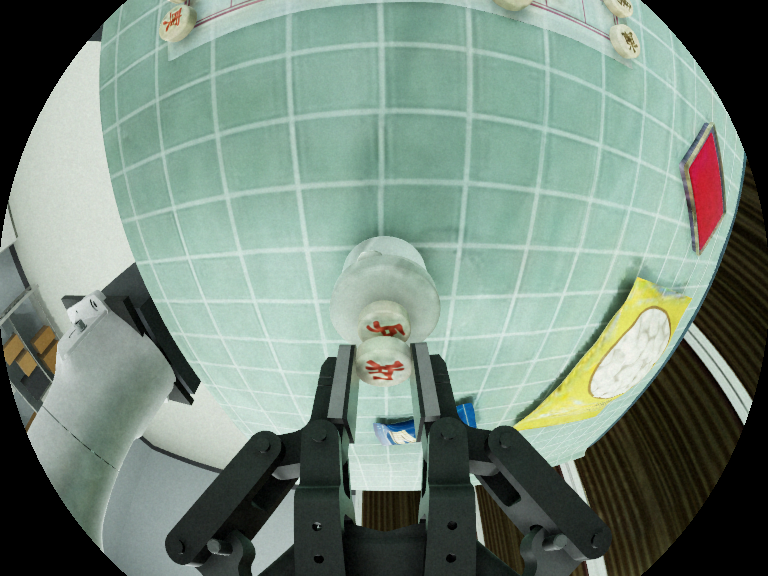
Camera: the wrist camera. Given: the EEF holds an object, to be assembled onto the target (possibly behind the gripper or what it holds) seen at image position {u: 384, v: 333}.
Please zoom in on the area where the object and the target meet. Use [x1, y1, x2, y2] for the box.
[330, 290, 430, 390]
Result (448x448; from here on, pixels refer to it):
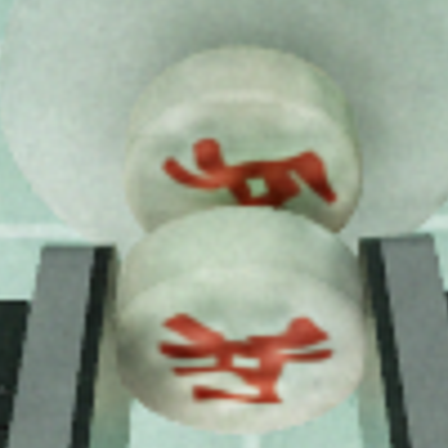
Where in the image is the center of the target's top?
x=243, y=194
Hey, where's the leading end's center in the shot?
x=240, y=287
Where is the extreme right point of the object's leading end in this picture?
x=365, y=284
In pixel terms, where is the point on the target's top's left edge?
x=122, y=195
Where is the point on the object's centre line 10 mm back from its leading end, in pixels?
x=241, y=366
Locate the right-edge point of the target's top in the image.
x=363, y=191
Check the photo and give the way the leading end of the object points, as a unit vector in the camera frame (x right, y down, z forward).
[-0.01, -0.56, 0.83]
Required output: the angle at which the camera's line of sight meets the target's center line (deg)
43°
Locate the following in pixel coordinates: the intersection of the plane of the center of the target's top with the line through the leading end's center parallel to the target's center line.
x=239, y=225
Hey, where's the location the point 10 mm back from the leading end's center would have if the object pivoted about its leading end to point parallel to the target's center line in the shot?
x=241, y=364
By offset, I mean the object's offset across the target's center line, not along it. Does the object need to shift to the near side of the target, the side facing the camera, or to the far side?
near
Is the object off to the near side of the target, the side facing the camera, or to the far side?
far
